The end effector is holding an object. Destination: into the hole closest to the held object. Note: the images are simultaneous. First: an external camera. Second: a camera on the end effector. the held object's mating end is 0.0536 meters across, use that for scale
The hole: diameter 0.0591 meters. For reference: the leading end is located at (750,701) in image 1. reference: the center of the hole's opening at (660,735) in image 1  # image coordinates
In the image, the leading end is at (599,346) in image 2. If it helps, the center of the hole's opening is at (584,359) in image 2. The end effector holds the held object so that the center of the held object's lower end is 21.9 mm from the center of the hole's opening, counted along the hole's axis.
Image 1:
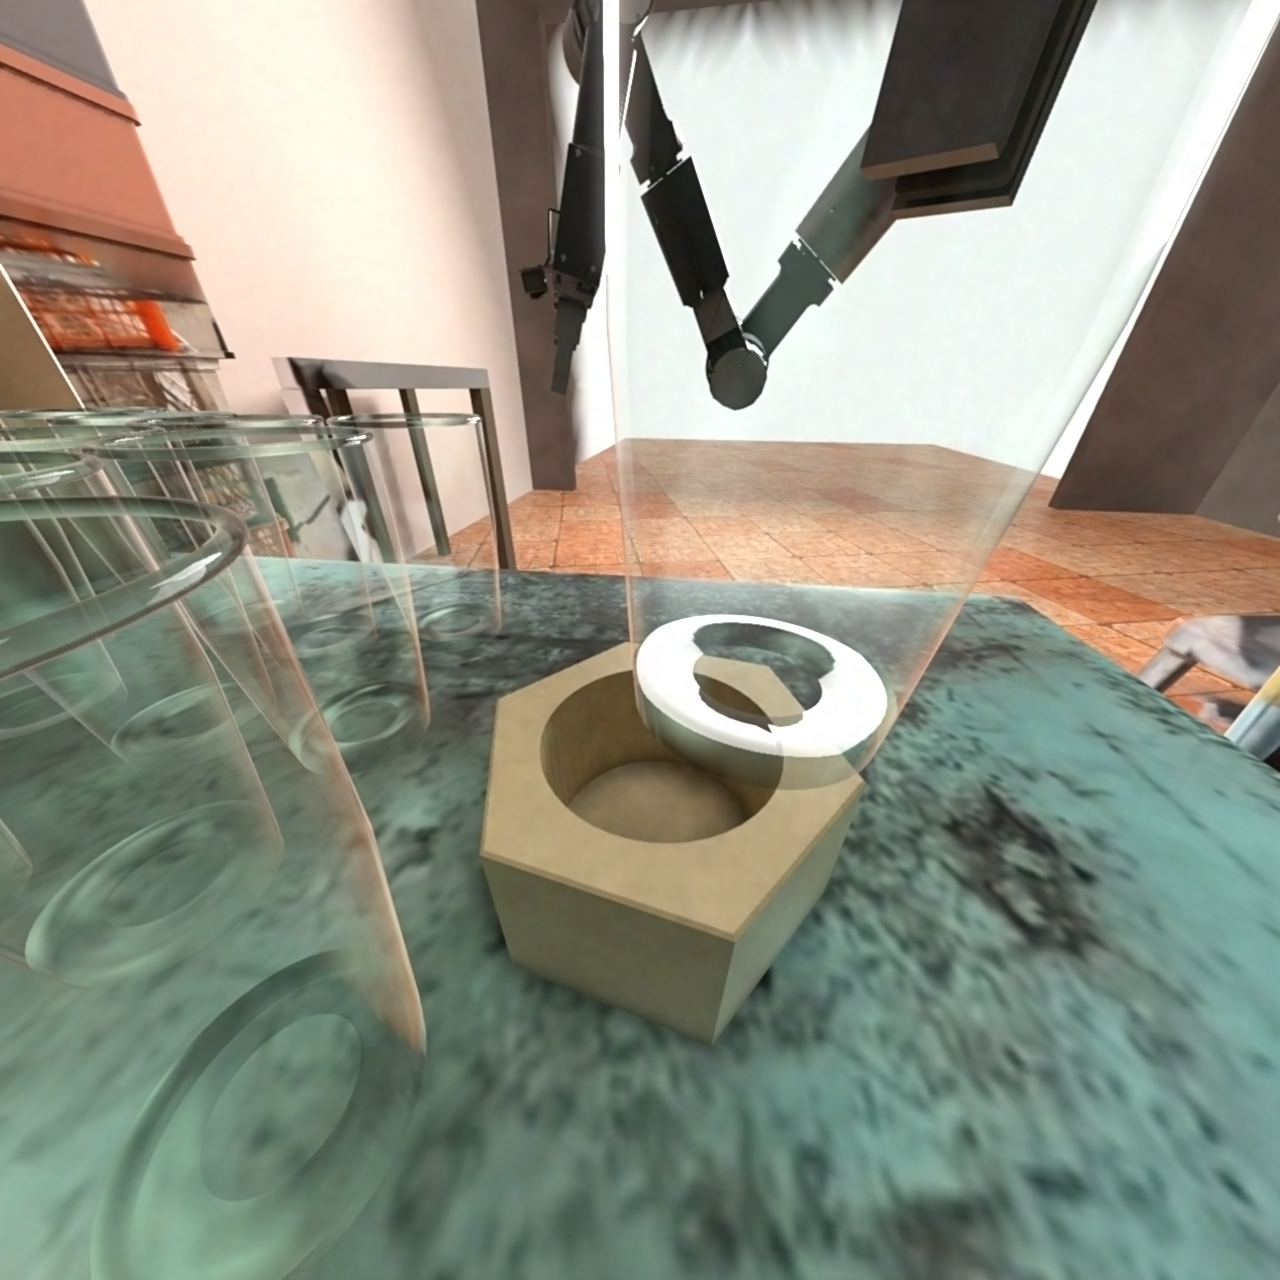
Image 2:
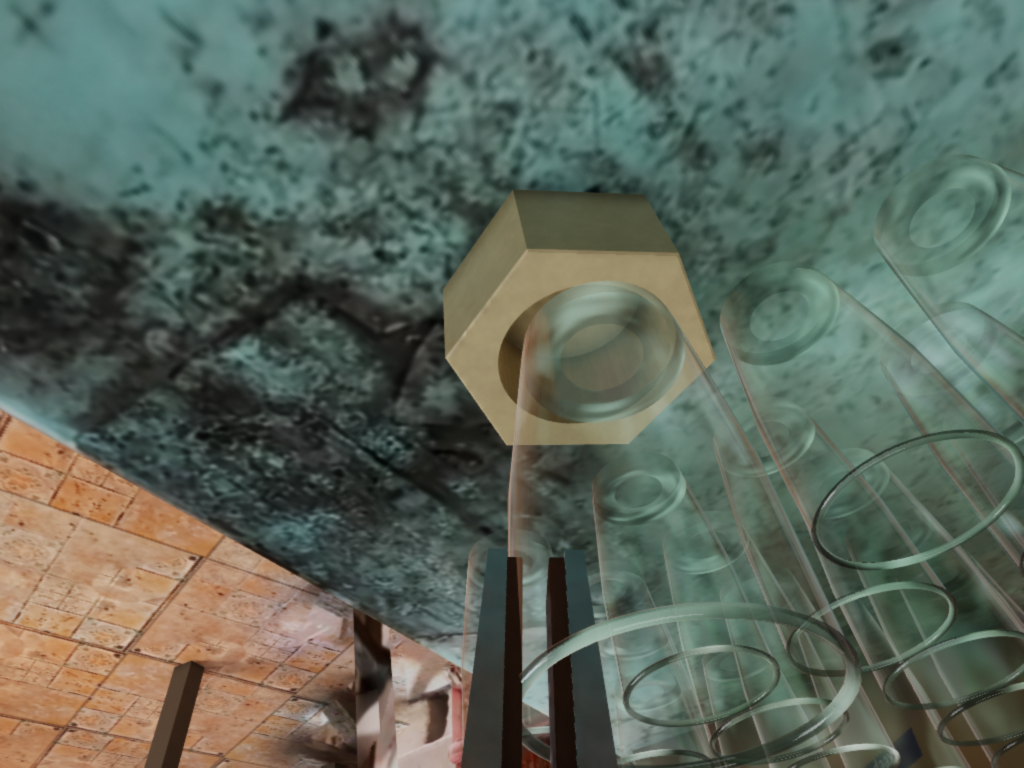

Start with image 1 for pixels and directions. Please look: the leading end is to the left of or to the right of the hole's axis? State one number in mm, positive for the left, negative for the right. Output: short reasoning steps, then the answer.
Leading end at (750,701), hole at (660,735)
Gap along the axis ≈ 21.9 mm
Pushed straight in, it lands at (737,779)
Its miss has a component of 80.5 px to the right
Scale that way ≈ 4.3 px/mm
Offset = 80.5 / 4.3 = 18.7 mm
Final answer: -18.7
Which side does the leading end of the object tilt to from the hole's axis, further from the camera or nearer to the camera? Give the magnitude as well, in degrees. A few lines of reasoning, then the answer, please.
If it were straight, the object would be seen about 53° from end-on
It's seen about 56° from end-on
Its rear end leans 56 - 53 = 3° further from the camera, so its leading end points nearer to the camera
Final answer: 3° nearer
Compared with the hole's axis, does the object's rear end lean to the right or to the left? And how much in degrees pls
2° right
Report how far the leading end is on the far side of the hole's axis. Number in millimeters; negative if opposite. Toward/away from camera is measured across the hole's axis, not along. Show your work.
Image 1: leading end at (750,701), hole at (660,735)
Image 2: leading end at (599,346), hole at (584,359)
Let g be the gap along the axis, d the offset away from image 1's camera, and s the offset to the right in image 1
s ≈ 18.7 mm
In image 1 it looks 7.3 mm out along the axis: 0.73 g + 0.68 d - 0.08 s = 7.3
In image 2 it looks 5.2 mm across the axis (right is positive): -0.96 d - 0.27 s = 5.2
Solving: g = 22.0 mm, d = -10.7 mm
Final answer: -10.7
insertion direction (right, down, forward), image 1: [0.00, 0.86, 0.51]
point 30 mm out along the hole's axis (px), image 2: (602,418)
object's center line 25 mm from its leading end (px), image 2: (612,401)
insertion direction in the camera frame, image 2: [-0.10, -0.63, 0.77]
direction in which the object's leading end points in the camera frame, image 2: [-0.04, -0.63, 0.77]
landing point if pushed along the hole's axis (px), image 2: (585,306)
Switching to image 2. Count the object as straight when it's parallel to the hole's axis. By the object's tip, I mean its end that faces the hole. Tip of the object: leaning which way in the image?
Right
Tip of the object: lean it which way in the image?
Left
